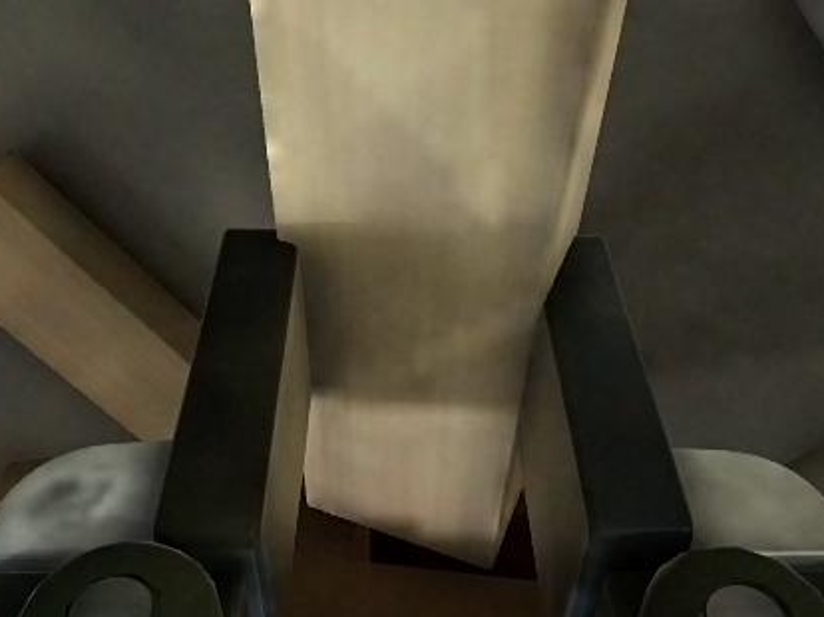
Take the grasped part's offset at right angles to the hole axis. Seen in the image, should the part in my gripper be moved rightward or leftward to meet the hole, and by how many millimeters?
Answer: Rightward, 5 mm

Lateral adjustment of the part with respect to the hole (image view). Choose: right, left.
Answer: Right

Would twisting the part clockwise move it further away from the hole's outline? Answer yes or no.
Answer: Yes

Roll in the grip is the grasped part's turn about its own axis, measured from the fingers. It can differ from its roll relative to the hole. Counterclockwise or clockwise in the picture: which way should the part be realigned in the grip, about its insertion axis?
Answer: counterclockwise

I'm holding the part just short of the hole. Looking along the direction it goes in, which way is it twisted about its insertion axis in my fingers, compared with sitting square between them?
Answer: Clockwise

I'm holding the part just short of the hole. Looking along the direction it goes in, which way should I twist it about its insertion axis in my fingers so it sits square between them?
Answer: Counterclockwise

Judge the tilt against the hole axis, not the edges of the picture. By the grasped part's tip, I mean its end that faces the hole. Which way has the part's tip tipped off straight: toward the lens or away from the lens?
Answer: Away from the lens, by 13.9°.

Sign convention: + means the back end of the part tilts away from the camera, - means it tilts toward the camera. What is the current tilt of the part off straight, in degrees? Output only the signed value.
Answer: -13.9

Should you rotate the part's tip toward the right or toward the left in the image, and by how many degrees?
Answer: Toward the right, 1.6°

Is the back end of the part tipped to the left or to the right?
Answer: right
